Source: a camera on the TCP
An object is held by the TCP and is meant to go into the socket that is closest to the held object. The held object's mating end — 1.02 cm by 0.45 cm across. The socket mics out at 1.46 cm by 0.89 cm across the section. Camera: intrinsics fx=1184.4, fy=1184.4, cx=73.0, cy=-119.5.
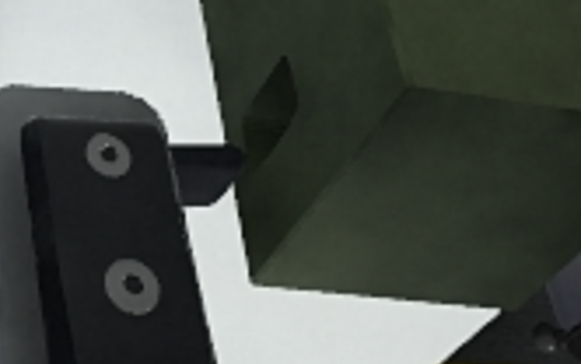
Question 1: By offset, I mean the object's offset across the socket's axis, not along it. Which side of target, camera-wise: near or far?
Far.
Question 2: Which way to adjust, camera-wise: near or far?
Near.
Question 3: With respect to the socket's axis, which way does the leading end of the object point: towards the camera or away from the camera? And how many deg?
Away, 4 degrees
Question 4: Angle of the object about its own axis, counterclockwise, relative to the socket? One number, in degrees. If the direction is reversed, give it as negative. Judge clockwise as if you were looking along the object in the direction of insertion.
-1
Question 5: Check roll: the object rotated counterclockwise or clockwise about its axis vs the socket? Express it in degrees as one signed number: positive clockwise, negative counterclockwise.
1
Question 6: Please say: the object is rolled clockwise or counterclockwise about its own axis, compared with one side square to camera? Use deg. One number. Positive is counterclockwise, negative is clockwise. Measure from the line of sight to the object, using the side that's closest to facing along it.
32
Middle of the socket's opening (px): (268, 115)
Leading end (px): (232, 177)
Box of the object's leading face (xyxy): [214, 145, 250, 206]
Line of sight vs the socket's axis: 65 degrees
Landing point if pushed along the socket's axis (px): (249, 179)
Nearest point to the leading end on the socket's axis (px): (251, 113)
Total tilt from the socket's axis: 5 degrees
